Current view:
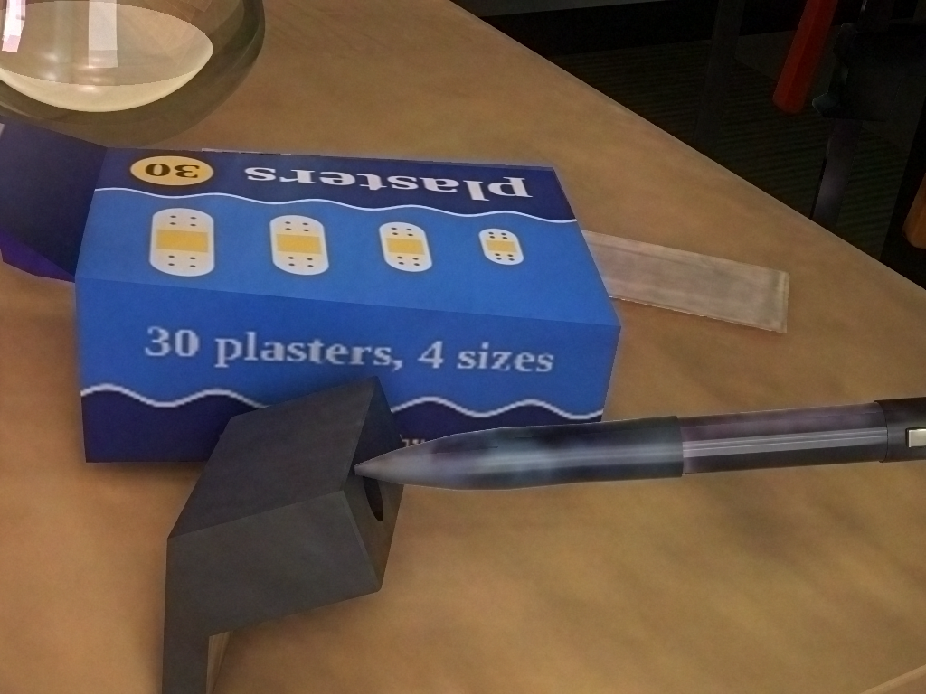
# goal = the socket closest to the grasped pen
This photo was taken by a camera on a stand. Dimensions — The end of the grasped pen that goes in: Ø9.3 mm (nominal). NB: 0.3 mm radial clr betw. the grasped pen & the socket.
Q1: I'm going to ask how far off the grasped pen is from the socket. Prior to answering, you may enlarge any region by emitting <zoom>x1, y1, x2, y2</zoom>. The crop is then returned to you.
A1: <zoom>290, 320, 580, 610</zoom>
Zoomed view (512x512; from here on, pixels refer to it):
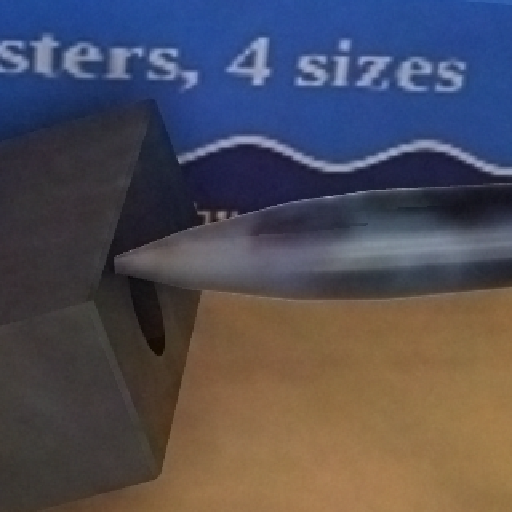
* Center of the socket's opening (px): (146, 304)
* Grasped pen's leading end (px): (114, 264)
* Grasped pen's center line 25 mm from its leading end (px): (398, 244)
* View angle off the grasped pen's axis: 86°
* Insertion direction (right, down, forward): [-0.95, 0.28, 0.16]
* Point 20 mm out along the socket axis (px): (354, 246)
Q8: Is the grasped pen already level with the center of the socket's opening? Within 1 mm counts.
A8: Yes
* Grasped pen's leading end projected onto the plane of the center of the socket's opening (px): (109, 266)
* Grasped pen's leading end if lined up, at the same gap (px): (152, 302)
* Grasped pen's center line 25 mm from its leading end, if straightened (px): (385, 189)
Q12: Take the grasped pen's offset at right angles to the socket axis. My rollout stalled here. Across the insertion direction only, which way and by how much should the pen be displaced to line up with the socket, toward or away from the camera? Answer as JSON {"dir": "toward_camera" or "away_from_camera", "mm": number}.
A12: {"dir": "away_from_camera", "mm": 10}
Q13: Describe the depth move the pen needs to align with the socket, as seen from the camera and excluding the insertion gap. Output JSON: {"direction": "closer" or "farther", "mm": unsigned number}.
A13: {"direction": "farther", "mm": 10}
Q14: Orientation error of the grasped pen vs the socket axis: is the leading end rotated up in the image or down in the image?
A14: Up
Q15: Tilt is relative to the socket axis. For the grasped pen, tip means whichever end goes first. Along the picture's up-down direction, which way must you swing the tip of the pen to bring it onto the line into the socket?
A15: Downward
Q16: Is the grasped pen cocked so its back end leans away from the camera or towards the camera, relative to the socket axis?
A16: Away
